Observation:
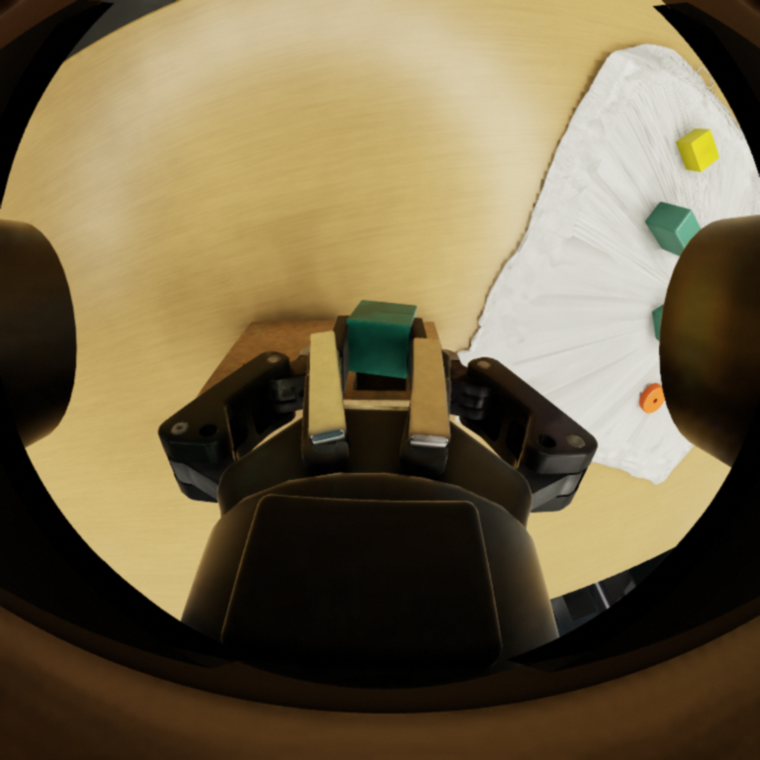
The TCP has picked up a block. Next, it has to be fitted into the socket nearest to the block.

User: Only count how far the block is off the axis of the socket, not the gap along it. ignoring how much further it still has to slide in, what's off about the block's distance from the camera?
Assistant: it's too close
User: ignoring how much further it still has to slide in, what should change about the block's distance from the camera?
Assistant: make it farther
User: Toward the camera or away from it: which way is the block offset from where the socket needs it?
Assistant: Toward
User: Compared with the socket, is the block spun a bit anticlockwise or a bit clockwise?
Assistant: clockwise
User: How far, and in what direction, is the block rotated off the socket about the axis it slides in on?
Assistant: 12 degrees clockwise
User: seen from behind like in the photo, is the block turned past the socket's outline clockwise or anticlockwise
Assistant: clockwise
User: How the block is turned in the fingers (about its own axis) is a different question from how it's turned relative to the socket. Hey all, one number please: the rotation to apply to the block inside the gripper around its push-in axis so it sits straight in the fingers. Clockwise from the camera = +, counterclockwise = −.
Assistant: -11°
